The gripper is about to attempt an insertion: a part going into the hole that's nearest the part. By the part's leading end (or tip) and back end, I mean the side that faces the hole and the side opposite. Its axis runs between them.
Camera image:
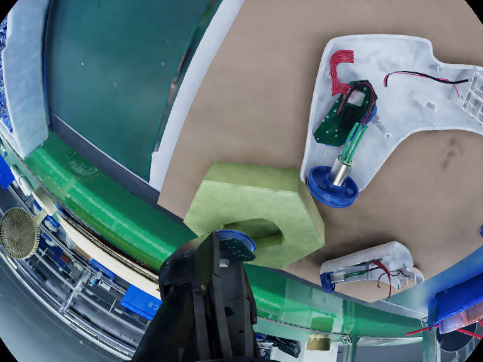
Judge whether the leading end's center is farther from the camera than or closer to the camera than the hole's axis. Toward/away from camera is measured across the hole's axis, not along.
farther
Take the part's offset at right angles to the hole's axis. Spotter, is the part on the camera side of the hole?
No
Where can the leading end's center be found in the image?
(227, 241)
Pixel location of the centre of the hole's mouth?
(249, 235)
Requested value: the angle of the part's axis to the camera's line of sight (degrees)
59.3°
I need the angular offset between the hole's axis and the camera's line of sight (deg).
56.6°
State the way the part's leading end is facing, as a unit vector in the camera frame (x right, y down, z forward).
[0.25, -0.61, 0.75]
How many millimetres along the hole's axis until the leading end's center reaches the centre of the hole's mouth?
5 mm
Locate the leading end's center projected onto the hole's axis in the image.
(248, 241)
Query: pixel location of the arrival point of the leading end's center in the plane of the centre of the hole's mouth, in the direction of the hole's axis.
(228, 236)
